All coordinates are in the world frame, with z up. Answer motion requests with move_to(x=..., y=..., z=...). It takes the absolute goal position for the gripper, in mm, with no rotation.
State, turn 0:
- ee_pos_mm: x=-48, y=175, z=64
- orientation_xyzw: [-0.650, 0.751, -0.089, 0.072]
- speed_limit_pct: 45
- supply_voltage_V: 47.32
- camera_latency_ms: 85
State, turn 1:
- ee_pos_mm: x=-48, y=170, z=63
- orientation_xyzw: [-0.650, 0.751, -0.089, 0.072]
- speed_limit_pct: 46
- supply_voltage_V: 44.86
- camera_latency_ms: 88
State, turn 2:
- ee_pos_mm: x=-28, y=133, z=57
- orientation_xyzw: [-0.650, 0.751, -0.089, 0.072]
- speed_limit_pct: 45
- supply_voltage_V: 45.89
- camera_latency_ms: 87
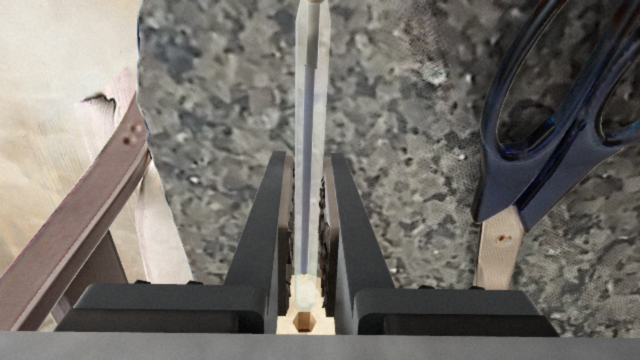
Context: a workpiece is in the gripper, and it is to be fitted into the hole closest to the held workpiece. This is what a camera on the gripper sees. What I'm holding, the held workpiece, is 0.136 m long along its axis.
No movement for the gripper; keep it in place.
move_to(x=-28, y=133, z=57)
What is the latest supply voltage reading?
45.89 V
